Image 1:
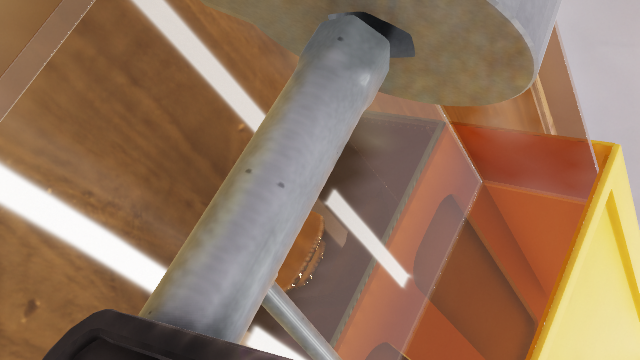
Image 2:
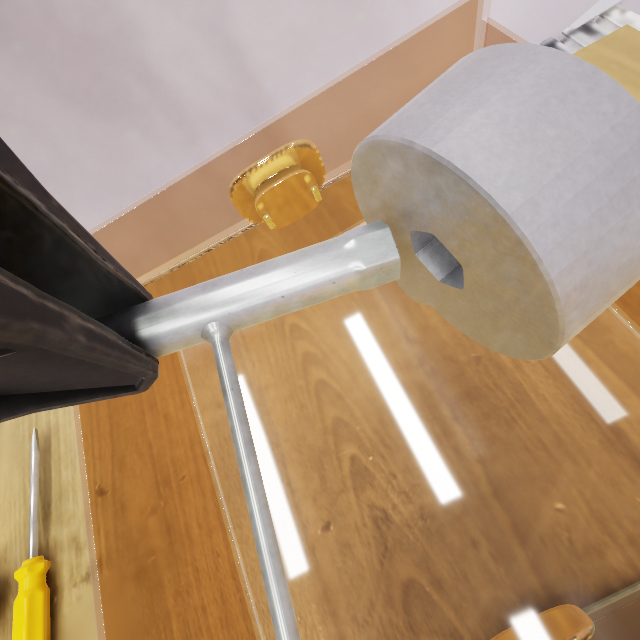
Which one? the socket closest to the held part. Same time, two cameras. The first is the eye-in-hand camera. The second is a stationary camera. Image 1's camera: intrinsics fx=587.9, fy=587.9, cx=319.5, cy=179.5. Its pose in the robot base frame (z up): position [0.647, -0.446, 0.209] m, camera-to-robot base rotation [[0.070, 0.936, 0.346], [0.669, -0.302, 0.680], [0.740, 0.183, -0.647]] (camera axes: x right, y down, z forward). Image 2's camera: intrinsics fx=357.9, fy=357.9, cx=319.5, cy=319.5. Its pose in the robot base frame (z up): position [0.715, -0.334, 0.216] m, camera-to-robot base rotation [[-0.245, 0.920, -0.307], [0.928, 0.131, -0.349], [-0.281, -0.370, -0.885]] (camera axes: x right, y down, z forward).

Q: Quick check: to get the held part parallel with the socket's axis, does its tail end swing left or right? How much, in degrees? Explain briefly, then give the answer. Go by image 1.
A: Leading end at (354, 47)
50 mm back along its center line: (233, 253)
If it were straight, that would be at (263, 282)
The difference has a component of 34.0 px left
At about 5.72 px/mm, that's 34.0 / 5.72 = 5.9 mm
Its tail end leans asin(5.9 / 50) = 7° that way, so its leading end points right
Answer: right, 7 deg

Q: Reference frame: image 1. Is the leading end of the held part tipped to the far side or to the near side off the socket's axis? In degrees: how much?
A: far side, 21 deg

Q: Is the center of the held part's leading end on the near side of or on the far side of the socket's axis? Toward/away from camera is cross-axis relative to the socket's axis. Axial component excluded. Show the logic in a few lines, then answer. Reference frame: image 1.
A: Image 1: leading end at (354, 47), socket at (372, 36)
Image 2: leading end at (390, 249), socket at (436, 259)
Let g be the gap along the axis, d the offset away from image 1's camera, and s the offset to the right in image 1
s ≈ -2.5 mm
In image 1 it looks 3.2 mm out along the axis: 0.92 g + 0.39 d = 3.2
In image 2 it looks -10.2 mm across the axis (down is positive): 0.95 d + 0.32 s = -10.2
Solving: g = 7.7 mm, d = -9.9 mm
Answer: near side

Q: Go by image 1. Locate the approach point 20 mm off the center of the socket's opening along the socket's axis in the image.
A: (340, 118)

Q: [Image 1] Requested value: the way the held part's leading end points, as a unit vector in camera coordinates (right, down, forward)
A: [0.42, -0.77, 0.48]

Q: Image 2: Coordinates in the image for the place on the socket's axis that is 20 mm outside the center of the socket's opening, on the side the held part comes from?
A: (379, 307)

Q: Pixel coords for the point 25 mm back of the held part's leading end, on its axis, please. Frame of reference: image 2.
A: (301, 279)

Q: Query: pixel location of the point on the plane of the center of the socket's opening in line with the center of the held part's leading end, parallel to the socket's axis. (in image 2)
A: (411, 231)

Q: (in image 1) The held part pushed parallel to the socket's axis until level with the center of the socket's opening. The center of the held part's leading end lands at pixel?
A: (368, 13)
